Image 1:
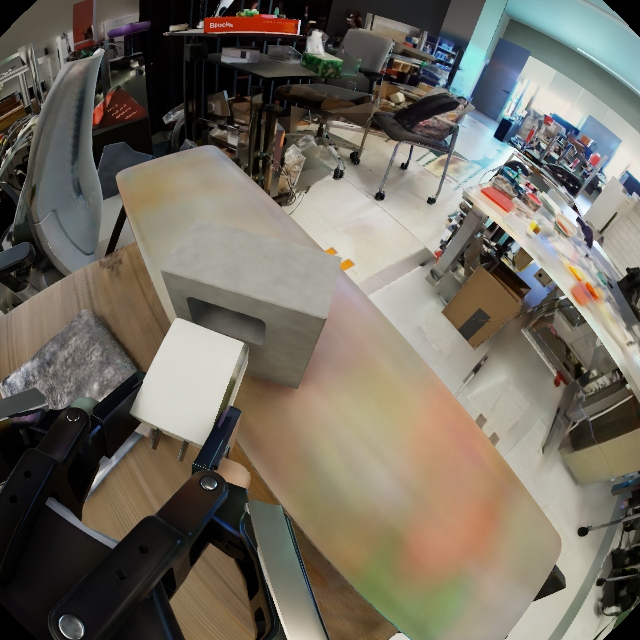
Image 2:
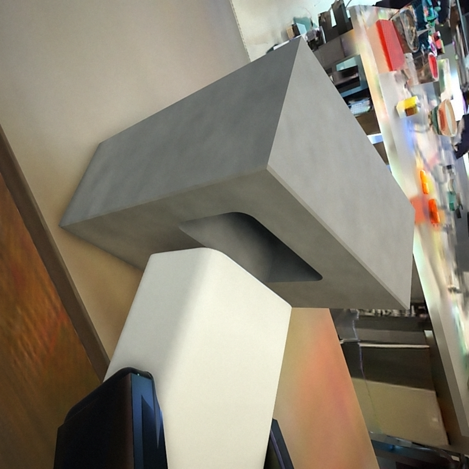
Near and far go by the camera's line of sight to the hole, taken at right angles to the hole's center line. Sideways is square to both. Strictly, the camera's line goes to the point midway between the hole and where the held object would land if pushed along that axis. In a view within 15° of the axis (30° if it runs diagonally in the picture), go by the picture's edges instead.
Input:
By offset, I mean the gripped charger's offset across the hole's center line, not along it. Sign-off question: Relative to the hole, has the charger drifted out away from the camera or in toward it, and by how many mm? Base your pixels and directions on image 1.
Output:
Out away from the camera, 5 mm

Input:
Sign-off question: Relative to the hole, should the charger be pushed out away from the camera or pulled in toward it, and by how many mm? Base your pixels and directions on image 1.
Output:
In toward the camera, 5 mm

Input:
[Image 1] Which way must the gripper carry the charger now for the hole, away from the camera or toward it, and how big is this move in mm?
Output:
Toward the camera, 5 mm.

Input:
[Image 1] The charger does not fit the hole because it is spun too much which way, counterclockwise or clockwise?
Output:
clockwise

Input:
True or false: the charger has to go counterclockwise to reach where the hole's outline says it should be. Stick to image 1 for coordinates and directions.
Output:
True.

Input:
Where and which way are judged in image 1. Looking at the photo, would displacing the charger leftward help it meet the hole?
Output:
No

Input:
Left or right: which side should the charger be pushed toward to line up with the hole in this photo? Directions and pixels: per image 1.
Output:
right
